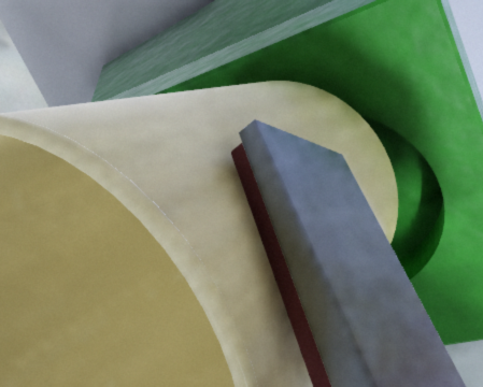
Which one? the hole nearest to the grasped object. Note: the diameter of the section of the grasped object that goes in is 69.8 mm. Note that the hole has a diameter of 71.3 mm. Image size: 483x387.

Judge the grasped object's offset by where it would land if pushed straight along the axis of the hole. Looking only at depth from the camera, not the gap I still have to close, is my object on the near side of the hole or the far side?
It's on the near side.
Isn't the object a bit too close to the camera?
Yes
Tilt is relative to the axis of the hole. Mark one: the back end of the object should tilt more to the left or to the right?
right
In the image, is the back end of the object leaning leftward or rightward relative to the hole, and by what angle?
Leftward, 14°
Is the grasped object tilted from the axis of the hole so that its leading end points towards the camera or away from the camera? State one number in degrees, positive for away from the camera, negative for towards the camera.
11
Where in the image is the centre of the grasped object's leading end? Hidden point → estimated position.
(283, 195)
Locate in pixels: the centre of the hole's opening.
(325, 212)
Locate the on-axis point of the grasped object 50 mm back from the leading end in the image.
(199, 254)
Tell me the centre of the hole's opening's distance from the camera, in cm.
19.7 cm
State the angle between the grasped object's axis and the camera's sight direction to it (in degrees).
28°
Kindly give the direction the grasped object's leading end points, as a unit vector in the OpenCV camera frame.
[0.45, -0.27, 0.85]
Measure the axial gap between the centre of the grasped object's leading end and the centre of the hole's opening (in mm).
10.6 mm
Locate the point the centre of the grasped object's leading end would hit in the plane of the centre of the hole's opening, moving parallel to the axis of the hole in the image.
(290, 178)
